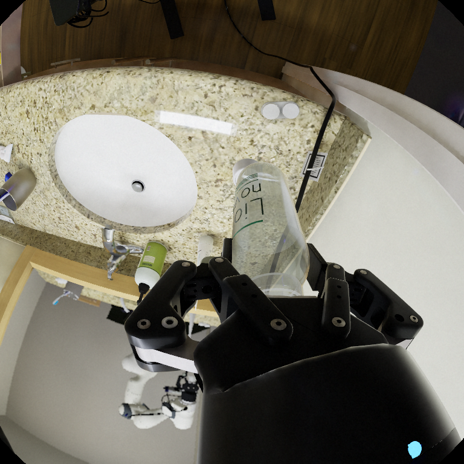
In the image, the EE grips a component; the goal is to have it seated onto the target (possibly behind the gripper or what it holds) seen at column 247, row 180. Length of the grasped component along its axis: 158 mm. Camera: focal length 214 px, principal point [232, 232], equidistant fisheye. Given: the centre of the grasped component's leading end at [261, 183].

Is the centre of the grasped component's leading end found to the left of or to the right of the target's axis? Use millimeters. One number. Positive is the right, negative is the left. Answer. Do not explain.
15.2
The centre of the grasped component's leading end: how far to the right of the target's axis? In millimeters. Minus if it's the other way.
15.2
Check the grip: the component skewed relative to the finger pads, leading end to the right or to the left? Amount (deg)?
0°
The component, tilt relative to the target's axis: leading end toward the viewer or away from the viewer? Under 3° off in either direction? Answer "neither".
neither
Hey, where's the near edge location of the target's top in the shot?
[246, 167]
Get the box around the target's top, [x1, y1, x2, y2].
[233, 167, 261, 191]
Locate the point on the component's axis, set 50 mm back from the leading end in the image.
[264, 211]
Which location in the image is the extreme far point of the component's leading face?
[261, 202]
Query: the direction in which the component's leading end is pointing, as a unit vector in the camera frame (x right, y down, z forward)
[0.04, -0.71, 0.71]
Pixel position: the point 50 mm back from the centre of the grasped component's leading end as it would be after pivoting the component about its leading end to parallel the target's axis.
[264, 212]
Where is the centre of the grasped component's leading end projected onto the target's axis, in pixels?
[247, 182]
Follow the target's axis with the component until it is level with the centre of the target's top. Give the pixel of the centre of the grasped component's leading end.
[261, 180]
